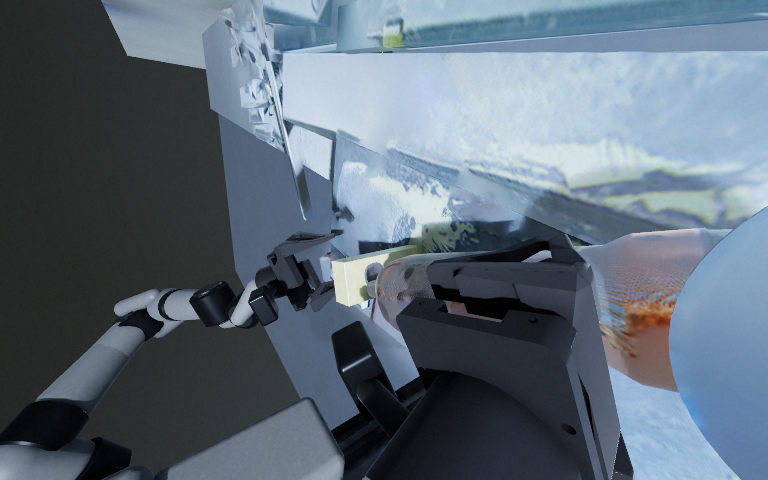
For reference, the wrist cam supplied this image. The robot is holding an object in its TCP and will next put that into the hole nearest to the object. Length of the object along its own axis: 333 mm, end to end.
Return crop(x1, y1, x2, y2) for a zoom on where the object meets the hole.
crop(330, 230, 450, 350)
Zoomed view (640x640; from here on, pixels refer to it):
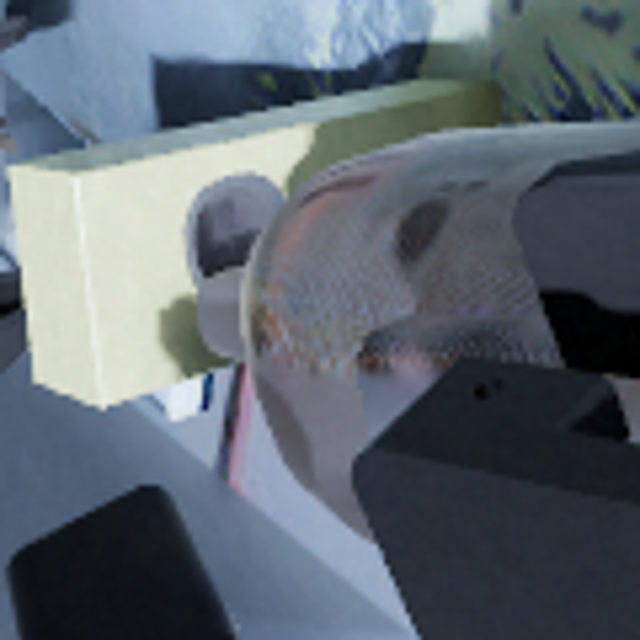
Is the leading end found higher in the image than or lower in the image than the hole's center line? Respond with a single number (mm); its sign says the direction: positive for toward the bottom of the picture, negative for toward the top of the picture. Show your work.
Leading end at [229, 311], hole at [238, 238]
Gap along the axis ≈ 11.0 mm
Pushed straight in, it lands at [198, 303]
Its miss has a component of 72.4 px toward the bottom of the picture
Scale that way ≈ 5.06 px/mm
Offset = 72.4 / 5.06 = 14.3 mm
Answer: 14.3
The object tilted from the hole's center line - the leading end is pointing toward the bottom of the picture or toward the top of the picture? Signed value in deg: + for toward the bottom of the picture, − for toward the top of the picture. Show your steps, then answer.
Leading end at [229, 311]
50 mm back along its center line: [424, 323]
If it were straight, that would be at [402, 356]
The difference has a component of 36.9 px toward the top of the picture
At about 6.09 px/mm, that's 36.9 / 6.09 = 6.1 mm
Its tail end leans asin(6.1 / 50) = 7° that way, so its leading end points toward the bottom of the picture
Answer: 7
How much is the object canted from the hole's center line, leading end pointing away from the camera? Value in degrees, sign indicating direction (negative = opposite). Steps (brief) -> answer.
If it were straight, the object would be seen about 36° from end-on
It's seen about 41° from end-on
Its tail end leans 41 - 36 = 5° further from the camera, so its leading end points nearer to the camera
Answer: -5
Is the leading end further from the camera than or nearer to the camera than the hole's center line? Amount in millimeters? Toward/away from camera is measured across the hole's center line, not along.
Nearer, 6.0 mm
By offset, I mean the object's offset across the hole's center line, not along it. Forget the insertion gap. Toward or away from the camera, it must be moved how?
Away from the camera
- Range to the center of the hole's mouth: 30.5 cm
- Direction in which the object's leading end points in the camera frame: [-0.68, 0.09, 0.73]
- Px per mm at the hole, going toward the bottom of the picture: 5.0
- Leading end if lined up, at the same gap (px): [270, 244]
